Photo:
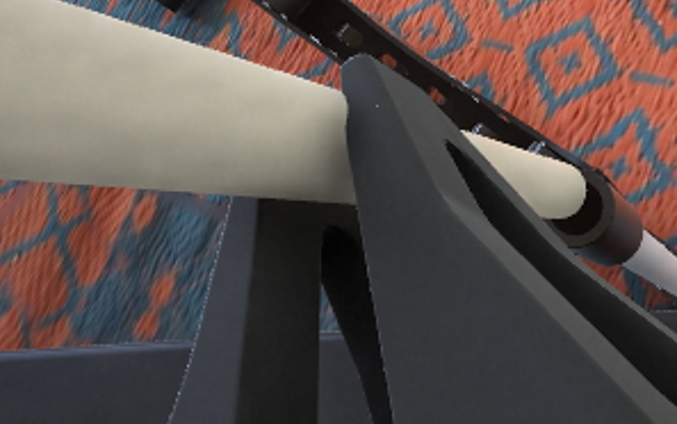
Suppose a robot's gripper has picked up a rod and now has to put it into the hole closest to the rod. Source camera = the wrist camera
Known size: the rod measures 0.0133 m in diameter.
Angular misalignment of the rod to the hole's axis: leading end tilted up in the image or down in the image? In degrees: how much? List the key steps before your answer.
Leading end at [559, 190]
50 mm back along its center line: [479, 175]
If it were straight, that would be at [475, 129]
The difference has a component of 44.5 px down in the image
At about 5.37 px/mm, that's 44.5 / 5.37 = 8.3 mm
Its back end leans asin(8.3 / 50) = 10° that way, so its leading end points up in the image
Final answer: 10 degrees up

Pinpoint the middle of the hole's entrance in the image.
[576, 207]

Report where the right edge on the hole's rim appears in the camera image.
[603, 206]

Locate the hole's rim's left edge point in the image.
[549, 209]

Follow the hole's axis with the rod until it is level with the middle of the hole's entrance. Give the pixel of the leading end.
[565, 194]

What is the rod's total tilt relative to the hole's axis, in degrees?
10

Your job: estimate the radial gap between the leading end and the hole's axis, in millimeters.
4.4
